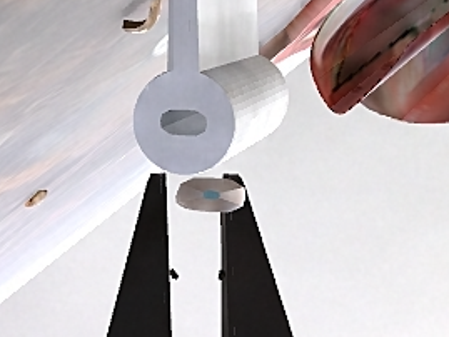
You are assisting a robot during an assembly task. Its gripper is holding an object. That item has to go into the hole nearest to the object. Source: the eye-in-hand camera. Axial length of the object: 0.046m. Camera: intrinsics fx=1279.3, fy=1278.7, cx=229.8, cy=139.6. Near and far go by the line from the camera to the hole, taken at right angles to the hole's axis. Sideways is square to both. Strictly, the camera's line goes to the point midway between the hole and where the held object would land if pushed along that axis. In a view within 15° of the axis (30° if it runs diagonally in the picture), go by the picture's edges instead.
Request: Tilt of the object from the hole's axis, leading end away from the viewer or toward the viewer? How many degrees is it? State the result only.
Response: Away, 19 degrees
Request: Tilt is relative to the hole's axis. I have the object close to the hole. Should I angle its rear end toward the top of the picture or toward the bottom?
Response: Bottom
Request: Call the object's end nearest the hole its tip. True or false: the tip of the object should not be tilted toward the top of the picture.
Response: False
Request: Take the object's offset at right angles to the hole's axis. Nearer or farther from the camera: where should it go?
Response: farther
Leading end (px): x=198, y=198
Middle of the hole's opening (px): x=183, y=122
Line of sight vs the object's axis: 1 degree
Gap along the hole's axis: 2.27 cm
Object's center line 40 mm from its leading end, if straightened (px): x=50, y=297
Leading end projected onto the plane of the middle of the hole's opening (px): x=248, y=165
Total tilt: 19 degrees
